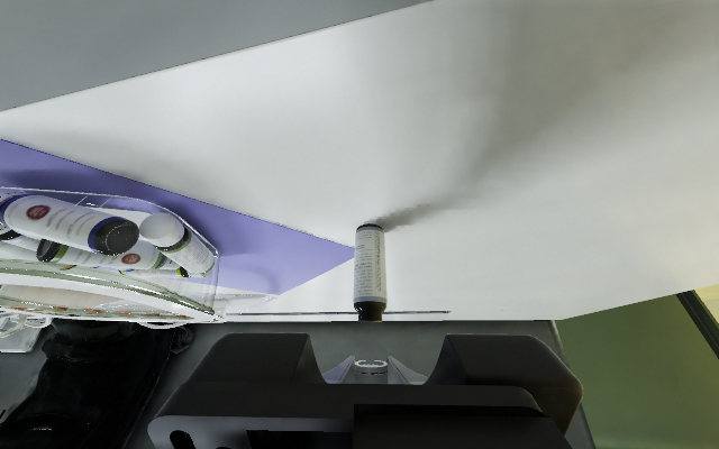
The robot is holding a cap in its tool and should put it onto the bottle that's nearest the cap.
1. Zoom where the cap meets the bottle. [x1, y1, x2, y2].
[290, 300, 410, 420]
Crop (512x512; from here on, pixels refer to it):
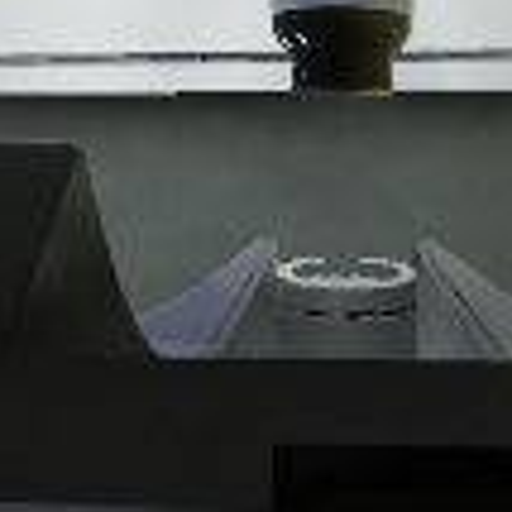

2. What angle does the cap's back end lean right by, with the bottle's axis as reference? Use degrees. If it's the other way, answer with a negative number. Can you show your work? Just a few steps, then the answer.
Leading end at (345,271)
10 mm back along its center line: (346,351)
If it were straight, that would be at (346,353)
The difference has a component of 0.4 px right
At about 6.97 px/mm, that's 0.4 / 6.97 = 0.1 mm
Its back end leans asin(0.1 / 10) = 1° that way, so its leading end points left
Answer: +1

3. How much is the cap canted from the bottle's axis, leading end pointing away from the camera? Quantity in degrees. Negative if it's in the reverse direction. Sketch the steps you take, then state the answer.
If it were straight, the cap would be seen about 92° from end-on
It's seen about 101° from end-on
Its back end leans 101 - 92 = 9° farther from the camera, so its leading end points closer to the camera
Answer: -9

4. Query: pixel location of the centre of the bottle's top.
(342,90)

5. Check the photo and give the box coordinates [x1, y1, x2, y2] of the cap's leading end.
[274, 256, 417, 287]

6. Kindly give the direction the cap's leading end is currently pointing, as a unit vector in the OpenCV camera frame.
[0.01, -0.93, 0.36]

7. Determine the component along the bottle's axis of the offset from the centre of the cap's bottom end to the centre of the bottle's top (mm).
24.4

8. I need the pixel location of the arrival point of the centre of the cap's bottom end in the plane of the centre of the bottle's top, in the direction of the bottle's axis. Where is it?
(345,92)
